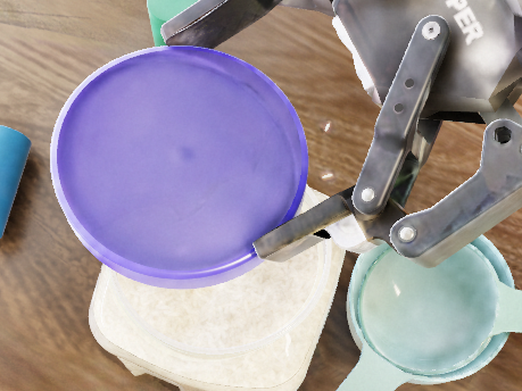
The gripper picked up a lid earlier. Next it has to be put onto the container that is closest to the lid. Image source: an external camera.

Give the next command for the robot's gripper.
Move the lid 9.2 mm right and 26.9 mm towards the camera. Then guide it straight on.
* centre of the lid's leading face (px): (184, 171)
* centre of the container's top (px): (220, 244)
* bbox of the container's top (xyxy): [107, 143, 331, 354]
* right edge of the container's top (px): (330, 227)
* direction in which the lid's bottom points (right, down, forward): [-0.15, 0.27, 0.95]
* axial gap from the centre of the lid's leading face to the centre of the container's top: 15.1 mm
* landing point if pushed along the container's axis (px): (187, 185)
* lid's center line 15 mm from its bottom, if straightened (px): (181, 155)
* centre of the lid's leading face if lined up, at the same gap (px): (219, 232)
